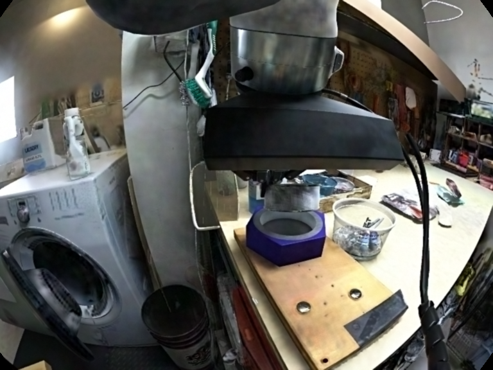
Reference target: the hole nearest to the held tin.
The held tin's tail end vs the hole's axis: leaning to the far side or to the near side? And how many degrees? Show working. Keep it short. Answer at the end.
If it were straight, the held tin would be seen about 64° from end-on
It's seen about 82° from end-on
Its tail end leans 82 - 64 = 18° to the far side, so its bottom points to the near side
Answer: far side, 18°
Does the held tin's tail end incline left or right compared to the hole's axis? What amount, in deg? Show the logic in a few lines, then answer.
Bottom at (291, 207)
30 mm back along its center line: (291, 187)
If it were straight, that would be at (293, 189)
The difference has a component of 1.3 px left
At about 0.68 px/mm, that's 1.3 / 0.68 = 1.9 mm
Its tail end leans asin(1.9 / 30) = 4° that way, so its bottom points right
Answer: left, 4°
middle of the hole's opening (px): (288, 219)
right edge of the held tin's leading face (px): (319, 208)
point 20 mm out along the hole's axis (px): (289, 208)
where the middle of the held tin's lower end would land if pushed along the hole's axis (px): (290, 218)
